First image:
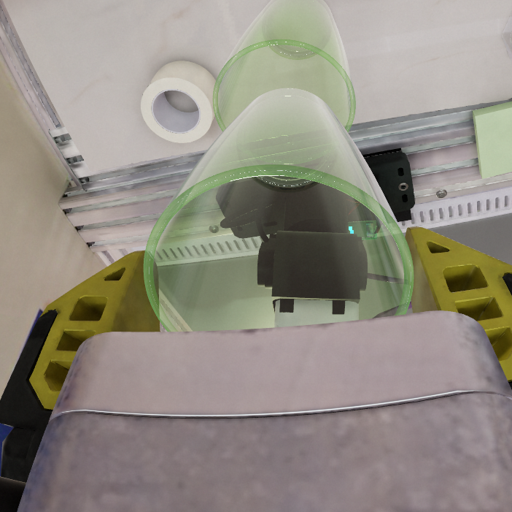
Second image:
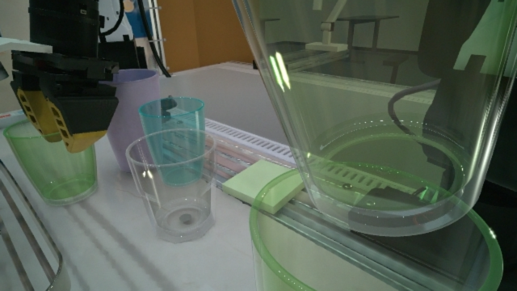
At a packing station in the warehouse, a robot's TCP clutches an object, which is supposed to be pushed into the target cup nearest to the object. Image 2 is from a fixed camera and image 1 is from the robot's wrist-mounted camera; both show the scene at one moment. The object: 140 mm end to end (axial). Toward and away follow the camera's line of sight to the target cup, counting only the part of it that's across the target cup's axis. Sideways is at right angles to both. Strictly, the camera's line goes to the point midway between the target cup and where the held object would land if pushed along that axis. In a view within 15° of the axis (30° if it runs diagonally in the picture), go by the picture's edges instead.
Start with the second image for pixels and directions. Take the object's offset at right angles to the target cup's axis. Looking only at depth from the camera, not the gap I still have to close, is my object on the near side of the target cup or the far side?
It's on the far side.
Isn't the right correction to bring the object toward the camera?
Yes
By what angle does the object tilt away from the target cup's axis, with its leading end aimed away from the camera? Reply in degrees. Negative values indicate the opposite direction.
11.2
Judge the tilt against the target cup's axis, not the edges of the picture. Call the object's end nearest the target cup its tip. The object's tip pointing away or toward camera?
away
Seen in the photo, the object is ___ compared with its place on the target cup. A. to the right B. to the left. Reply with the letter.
A
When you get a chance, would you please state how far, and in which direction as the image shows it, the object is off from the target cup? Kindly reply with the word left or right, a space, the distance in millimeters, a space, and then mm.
right 5 mm
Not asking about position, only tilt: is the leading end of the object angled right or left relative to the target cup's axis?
right
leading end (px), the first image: (288, 138)
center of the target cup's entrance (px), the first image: (283, 107)
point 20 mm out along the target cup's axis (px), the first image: (280, 126)
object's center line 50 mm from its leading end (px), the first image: (285, 173)
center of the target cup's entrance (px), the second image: (363, 214)
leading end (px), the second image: (385, 176)
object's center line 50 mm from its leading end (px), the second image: (374, 47)
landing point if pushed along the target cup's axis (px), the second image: (381, 196)
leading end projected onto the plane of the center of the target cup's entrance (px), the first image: (289, 129)
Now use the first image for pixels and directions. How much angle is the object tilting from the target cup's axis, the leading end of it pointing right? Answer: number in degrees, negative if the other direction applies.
-0.6
